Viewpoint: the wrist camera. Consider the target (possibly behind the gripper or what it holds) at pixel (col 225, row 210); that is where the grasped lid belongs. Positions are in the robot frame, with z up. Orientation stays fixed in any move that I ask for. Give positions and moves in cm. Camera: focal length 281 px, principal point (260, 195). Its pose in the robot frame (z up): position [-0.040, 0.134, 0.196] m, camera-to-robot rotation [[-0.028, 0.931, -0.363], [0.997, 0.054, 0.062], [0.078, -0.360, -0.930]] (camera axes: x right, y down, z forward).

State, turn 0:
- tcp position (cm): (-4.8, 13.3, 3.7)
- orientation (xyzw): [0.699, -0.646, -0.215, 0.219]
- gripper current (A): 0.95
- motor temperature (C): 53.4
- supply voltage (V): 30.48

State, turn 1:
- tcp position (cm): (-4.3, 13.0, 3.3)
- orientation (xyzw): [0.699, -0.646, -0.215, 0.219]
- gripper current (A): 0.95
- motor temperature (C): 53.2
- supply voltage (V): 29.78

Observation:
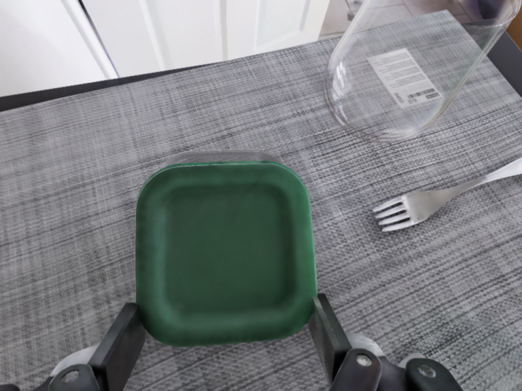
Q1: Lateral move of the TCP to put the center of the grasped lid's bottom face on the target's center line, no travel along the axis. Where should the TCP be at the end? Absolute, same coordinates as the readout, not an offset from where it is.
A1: (-6.7, 12.7, 3.3)
